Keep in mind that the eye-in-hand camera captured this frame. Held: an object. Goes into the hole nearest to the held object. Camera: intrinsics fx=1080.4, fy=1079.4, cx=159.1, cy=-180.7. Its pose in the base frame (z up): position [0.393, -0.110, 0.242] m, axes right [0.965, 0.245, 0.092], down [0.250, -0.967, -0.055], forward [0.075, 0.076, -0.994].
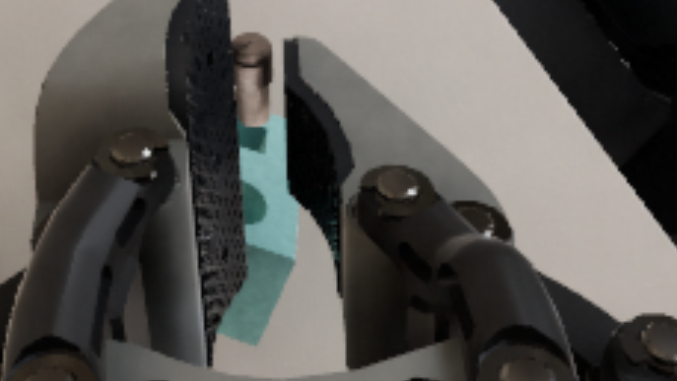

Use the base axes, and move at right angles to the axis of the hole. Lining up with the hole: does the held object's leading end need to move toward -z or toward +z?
-z

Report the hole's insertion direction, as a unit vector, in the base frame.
[0.00, -0.87, -0.49]

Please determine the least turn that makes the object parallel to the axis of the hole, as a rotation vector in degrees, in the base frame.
[0, 10, -17]

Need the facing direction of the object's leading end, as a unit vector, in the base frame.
[0.33, -0.82, -0.47]

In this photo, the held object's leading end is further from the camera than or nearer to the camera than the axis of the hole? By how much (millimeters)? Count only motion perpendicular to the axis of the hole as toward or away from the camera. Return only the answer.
nearer, 3 mm

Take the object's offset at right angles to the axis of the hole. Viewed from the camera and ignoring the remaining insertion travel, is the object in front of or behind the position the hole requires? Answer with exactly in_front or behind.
in_front
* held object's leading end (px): (254, 118)
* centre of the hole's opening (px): (239, 200)
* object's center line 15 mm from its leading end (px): (250, 48)
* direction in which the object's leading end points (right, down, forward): [0.08, 0.90, 0.43]
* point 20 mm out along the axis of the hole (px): (272, 118)
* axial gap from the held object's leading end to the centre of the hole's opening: 20 mm
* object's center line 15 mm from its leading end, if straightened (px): (280, 50)
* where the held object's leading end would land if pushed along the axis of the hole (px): (220, 202)
